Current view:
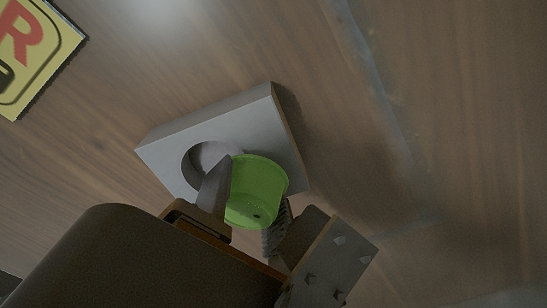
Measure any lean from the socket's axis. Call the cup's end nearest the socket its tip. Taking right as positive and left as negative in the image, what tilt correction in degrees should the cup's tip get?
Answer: -8.2°
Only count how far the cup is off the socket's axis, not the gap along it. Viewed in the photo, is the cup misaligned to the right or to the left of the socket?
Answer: Right
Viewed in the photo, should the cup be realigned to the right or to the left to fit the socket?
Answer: Left
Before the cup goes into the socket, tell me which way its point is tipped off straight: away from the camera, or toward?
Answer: Toward
